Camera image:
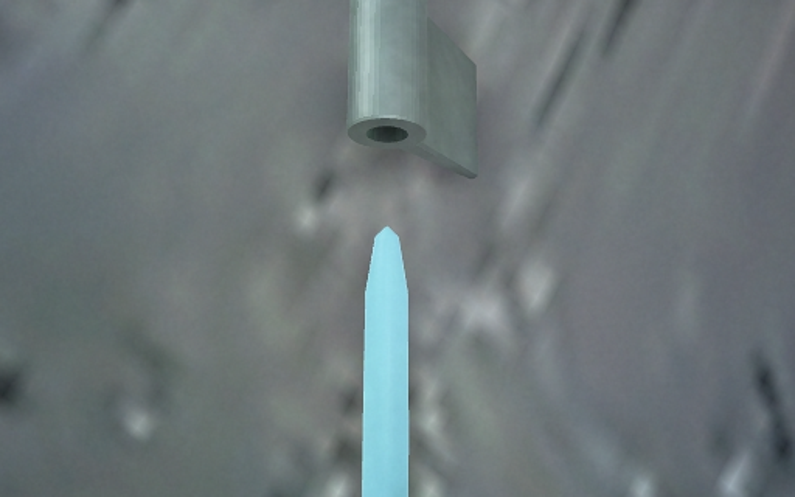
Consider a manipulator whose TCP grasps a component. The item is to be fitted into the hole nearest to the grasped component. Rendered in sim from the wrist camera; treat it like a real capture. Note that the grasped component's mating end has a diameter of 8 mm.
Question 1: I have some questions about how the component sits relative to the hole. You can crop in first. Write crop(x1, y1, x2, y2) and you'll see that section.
crop(190, 60, 550, 420)
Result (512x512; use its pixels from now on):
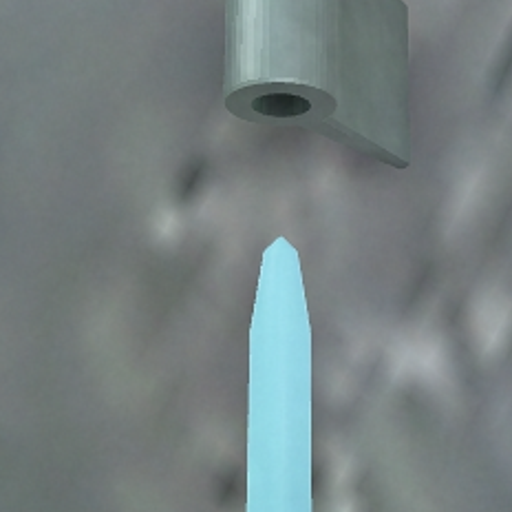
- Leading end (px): [280, 235]
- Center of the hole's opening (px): [280, 105]
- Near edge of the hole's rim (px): [281, 93]
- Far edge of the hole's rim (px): [280, 117]
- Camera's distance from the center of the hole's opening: 10.4 cm
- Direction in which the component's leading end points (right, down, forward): [0.01, -1.00, 0.07]
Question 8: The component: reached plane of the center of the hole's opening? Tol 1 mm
No
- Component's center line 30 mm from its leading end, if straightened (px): [277, 465]
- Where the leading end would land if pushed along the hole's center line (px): [282, 95]
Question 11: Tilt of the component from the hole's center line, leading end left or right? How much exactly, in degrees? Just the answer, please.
0°
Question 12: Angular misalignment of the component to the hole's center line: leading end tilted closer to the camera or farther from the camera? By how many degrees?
Closer, 5°
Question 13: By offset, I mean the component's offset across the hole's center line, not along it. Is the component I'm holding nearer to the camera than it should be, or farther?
It's nearer than it should be.
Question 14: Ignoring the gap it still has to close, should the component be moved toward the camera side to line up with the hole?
No
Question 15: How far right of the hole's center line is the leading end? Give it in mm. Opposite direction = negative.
0.2
